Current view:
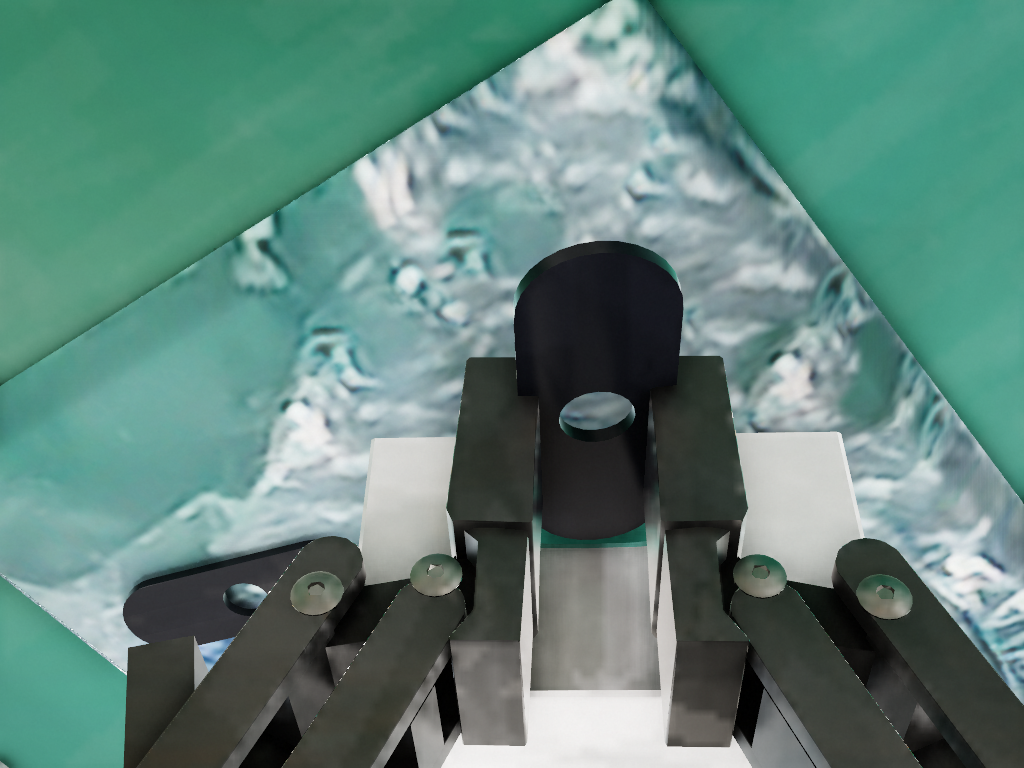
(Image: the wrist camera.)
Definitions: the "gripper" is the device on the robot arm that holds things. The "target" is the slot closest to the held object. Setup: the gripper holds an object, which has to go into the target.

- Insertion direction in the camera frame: [0.04, 0.68, 0.74]
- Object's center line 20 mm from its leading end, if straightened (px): [596, 416]
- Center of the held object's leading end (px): [594, 533]
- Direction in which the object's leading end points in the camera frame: [0.04, 0.67, 0.74]

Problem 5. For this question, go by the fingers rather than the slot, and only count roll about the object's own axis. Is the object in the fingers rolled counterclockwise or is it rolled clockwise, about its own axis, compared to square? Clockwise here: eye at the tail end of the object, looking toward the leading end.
Counterclockwise

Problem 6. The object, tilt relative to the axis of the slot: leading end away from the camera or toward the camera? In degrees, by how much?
0°
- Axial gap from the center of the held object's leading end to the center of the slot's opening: 0.0010 m
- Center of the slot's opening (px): [587, 525]

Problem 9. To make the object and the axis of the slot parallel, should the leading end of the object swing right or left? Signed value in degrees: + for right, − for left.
0
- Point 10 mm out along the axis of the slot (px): [587, 470]
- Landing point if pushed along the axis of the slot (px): [593, 538]
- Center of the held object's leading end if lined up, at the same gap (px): [587, 519]

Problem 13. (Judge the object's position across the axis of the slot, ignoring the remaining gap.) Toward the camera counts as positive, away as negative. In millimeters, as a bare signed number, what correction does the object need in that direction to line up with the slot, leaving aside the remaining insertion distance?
-1.9

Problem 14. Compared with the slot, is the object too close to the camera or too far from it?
Too close

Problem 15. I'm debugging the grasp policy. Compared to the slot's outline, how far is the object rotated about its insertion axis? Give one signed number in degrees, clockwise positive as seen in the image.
-4°
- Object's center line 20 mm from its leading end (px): [596, 417]
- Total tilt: 0°
